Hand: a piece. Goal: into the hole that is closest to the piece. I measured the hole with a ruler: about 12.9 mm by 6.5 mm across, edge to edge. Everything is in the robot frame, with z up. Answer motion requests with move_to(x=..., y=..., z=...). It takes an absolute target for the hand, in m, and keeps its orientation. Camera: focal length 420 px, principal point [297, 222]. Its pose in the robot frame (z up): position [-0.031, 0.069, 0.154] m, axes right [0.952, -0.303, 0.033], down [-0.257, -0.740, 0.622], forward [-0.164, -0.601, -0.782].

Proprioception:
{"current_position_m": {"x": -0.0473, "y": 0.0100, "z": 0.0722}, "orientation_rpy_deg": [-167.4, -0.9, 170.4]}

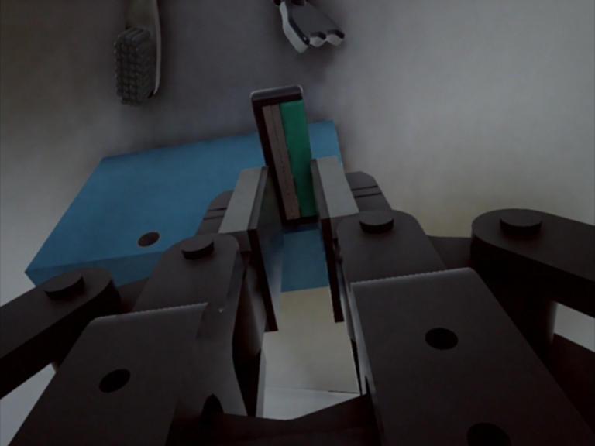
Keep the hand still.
move_to(x=-0.0473, y=0.0100, z=0.0722)
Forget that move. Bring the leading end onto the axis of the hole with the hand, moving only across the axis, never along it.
move_to(x=-0.0449, y=0.0097, z=0.0706)
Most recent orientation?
[-167.4, -0.9, 170.4]
